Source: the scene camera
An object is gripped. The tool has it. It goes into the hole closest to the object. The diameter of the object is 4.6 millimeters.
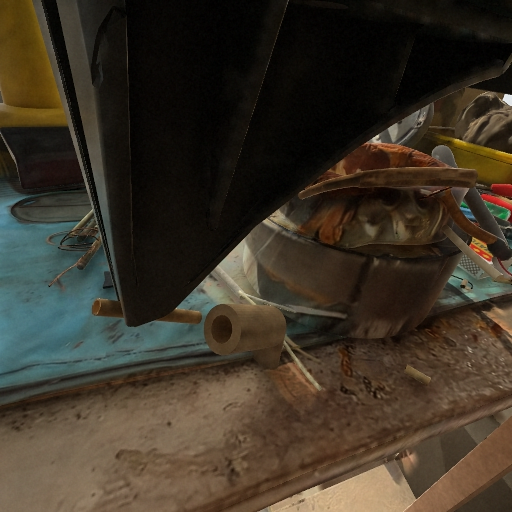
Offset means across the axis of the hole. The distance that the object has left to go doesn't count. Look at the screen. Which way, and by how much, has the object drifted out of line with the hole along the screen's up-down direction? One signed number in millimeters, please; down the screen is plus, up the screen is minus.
-4.2 mm

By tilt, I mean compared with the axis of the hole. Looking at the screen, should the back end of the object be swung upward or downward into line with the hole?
downward

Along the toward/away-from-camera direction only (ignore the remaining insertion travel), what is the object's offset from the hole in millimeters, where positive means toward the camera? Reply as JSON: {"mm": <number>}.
{"mm": -9.8}
